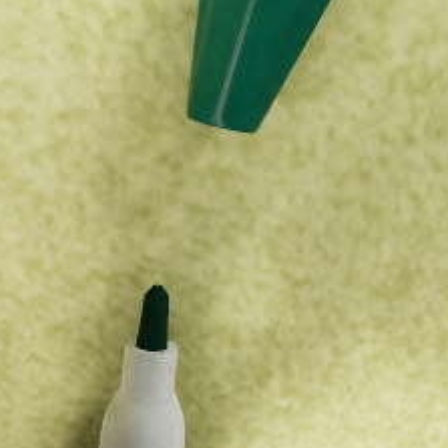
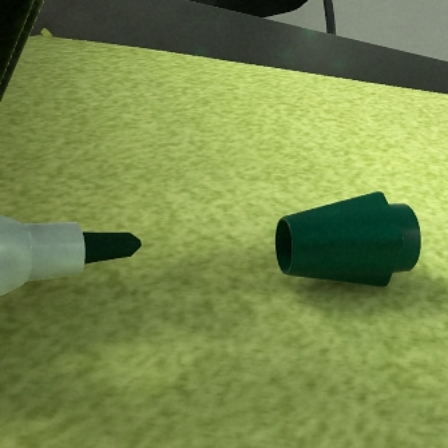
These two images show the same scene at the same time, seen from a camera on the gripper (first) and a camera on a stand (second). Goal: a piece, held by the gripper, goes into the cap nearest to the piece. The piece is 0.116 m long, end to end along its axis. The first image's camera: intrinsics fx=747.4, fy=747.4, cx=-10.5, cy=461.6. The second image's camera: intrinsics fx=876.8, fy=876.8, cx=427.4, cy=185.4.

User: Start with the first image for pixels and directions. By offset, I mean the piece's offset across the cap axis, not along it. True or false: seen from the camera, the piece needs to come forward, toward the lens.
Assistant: False

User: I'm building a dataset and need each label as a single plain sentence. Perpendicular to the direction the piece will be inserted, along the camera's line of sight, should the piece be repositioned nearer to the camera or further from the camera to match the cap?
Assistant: It should be repositioned further from the camera.

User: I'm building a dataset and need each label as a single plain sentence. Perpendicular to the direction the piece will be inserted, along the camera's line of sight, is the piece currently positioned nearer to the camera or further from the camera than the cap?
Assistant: It is positioned nearer to the camera.

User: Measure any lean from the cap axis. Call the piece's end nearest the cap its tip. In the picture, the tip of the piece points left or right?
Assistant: left

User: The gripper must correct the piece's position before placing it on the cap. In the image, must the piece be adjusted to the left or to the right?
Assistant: To the right

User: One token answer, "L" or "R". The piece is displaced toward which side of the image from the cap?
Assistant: L

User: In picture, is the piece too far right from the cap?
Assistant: No
